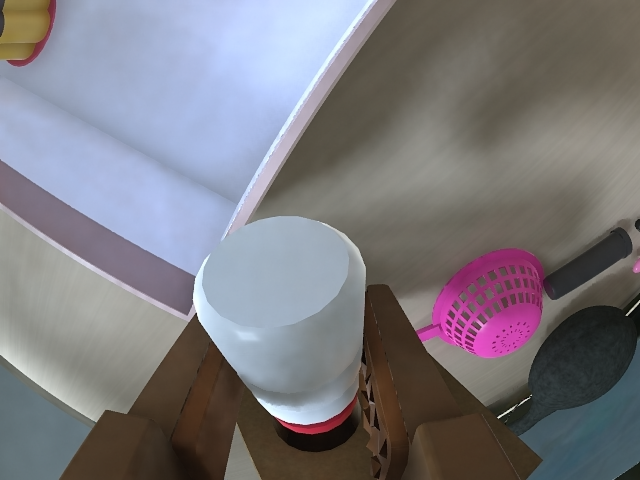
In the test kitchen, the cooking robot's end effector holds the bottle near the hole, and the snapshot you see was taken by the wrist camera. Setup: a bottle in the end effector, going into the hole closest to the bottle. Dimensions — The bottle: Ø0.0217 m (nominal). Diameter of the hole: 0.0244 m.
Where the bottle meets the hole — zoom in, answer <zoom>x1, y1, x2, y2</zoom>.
<zoom>160, 90, 550, 480</zoom>
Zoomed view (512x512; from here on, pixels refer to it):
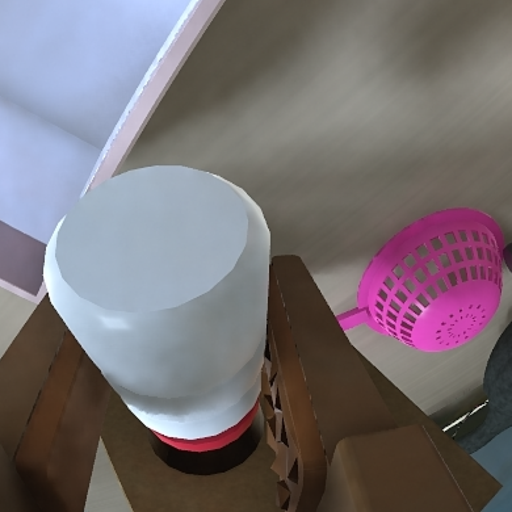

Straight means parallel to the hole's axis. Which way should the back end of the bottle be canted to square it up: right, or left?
It should be canted right.

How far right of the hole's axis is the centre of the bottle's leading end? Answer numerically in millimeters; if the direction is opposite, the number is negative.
0.1

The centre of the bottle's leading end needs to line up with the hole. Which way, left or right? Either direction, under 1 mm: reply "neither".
neither

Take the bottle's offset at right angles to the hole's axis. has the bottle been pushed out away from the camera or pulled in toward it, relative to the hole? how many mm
pulled in toward the camera, 3.1 mm

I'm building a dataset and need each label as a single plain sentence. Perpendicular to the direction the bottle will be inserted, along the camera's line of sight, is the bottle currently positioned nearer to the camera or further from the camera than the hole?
It is positioned nearer to the camera.

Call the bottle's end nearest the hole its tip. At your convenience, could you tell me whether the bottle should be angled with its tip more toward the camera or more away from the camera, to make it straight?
Toward

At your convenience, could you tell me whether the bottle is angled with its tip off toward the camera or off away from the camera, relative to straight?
Away

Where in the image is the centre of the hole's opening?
(204, 422)

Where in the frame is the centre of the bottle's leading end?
(199, 396)

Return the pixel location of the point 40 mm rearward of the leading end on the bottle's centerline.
(156, 255)

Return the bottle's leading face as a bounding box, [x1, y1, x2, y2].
[141, 344, 259, 453]

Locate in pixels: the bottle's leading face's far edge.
(188, 346)

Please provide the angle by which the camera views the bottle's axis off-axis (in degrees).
21°

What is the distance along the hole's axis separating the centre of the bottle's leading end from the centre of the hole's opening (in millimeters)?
15.8 mm

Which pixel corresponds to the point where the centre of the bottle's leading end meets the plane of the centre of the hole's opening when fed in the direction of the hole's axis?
(207, 434)
